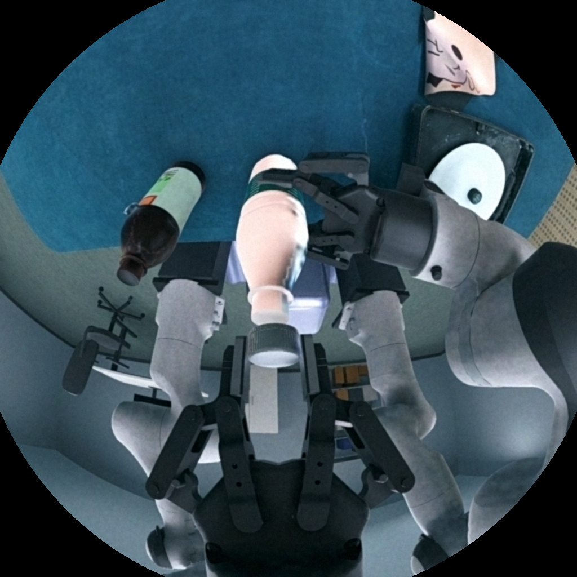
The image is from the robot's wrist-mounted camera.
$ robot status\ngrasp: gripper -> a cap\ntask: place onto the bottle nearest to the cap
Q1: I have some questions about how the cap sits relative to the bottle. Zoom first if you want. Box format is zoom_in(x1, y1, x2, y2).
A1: zoom_in(220, 300, 320, 400)
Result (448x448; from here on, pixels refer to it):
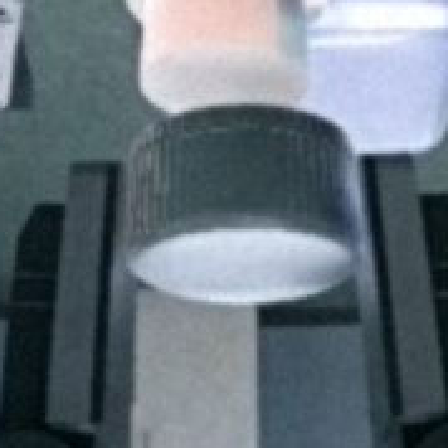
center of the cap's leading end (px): (243, 157)
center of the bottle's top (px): (224, 87)
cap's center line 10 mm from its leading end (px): (244, 221)
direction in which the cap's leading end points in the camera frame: [-0.05, -0.78, 0.62]
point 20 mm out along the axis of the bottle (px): (223, 213)
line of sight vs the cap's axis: 63.7 deg
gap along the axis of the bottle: 11.6 mm
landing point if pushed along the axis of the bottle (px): (243, 85)

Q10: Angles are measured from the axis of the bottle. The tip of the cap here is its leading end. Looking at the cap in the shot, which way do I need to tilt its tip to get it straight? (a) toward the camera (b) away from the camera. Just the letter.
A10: a

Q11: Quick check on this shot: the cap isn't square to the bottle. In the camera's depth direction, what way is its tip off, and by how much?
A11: Away from the camera, 3.1°

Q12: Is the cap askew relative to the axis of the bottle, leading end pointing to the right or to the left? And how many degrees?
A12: 0.9 deg left
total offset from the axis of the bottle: 2.9 mm
